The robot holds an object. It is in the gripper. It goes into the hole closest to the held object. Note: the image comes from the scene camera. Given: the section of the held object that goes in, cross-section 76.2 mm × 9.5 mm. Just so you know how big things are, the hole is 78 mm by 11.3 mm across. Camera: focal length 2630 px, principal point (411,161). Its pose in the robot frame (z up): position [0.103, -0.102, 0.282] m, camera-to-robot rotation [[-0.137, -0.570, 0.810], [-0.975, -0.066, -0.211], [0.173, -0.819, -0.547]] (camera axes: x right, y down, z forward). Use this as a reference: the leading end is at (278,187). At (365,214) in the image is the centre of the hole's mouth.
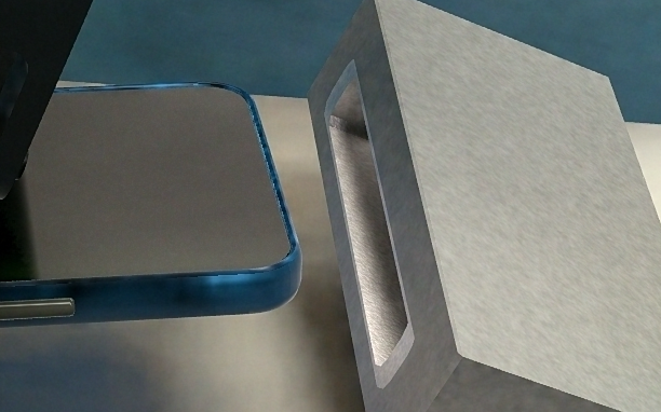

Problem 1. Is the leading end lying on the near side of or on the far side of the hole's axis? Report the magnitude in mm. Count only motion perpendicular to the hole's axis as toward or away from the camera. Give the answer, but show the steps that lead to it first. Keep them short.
Leading end at (278,187), hole at (365,214)
Gap along the axis ≈ 15.9 mm
Pushed straight in, it lands at (355,215)
Its miss has a component of 8.6 px to the far side
Scale that way ≈ 2.0 px/mm
Offset = 8.6 / 2.0 = 4.3 mm
Answer: 4.3 mm to the far side
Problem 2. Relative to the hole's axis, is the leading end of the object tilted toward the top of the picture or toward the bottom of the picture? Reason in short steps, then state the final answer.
Leading end at (278,187)
30 mm back along its center line: (112,195)
If it were straight, that would be at (127,132)
The difference has a component of 64.6 px toward the bottom of the picture
At about 5.63 px/mm, that's 64.6 / 5.63 = 11.5 mm
Its tail end leans asin(11.5 / 30) = 23° that way, so its leading end points toward the top of the picture
Answer: Up
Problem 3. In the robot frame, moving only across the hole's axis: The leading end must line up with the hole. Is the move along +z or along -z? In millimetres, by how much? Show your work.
Move toward the bottom of the picture ≈ -0.7 mm, along [-0.51, 0.28, -0.81]
Move to the far side ≈ -4.3 mm, along [0.86, 0.16, -0.48]
z: -0.7 × -0.81 + -4.3 × -0.48 = 2.6 mm
Answer: 2.6 mm +z
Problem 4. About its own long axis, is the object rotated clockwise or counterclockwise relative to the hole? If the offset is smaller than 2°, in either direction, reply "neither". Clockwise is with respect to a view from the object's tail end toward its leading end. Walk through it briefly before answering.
Across its leading end, its midline runs from (278,209) to (279,165)
Matched to the hole, that would run from (277,207) to (279,167)
So it's rolled about 9° counterclockwise
Answer: Counterclockwise
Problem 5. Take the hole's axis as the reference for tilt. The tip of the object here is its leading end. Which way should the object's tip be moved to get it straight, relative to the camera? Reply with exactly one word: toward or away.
away
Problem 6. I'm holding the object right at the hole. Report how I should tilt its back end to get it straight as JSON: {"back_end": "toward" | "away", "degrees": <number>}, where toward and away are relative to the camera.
{"back_end": "toward", "degrees": 11}
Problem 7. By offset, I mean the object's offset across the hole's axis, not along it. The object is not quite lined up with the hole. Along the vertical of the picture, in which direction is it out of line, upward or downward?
Downward
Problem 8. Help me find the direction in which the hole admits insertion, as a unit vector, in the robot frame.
[0.00, -0.95, -0.32]
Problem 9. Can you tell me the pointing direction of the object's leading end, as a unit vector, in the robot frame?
[0.05, -0.99, 0.10]
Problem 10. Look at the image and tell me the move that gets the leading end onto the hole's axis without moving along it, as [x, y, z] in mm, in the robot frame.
[-3.4, -0.9, 2.7]
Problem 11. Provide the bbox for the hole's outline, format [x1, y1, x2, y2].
[327, 74, 408, 373]
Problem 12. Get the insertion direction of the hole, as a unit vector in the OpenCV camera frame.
[0.87, 0.33, 0.37]
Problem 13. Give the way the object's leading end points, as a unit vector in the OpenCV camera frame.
[0.98, -0.05, 0.19]
